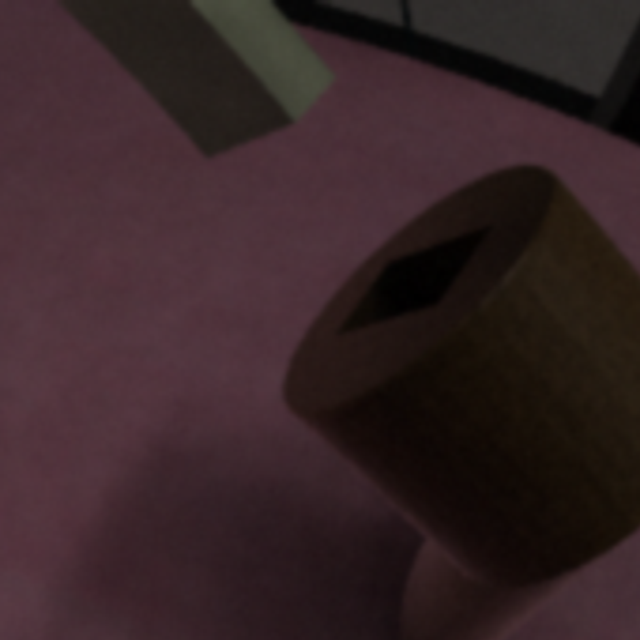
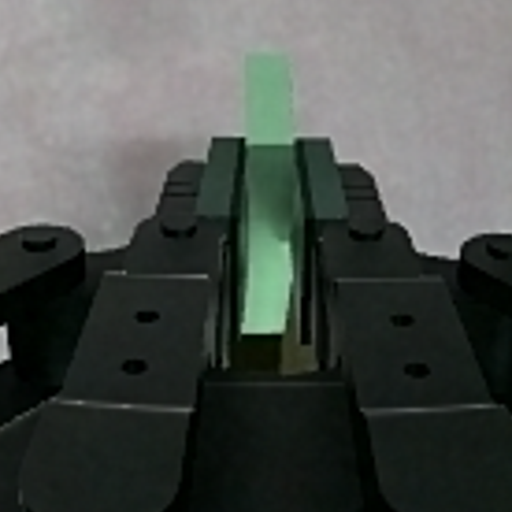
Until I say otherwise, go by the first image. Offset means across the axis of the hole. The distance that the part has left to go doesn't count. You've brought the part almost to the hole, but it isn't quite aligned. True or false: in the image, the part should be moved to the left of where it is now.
True
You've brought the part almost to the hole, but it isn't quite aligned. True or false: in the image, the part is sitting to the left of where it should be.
False
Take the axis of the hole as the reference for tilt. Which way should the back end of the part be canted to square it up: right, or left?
It should be canted left.
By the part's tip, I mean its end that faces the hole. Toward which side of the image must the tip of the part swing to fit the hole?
Right
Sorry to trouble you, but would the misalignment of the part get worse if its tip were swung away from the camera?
Yes
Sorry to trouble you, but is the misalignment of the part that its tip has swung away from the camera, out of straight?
Yes
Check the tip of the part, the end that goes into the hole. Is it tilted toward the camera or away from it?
Away from it
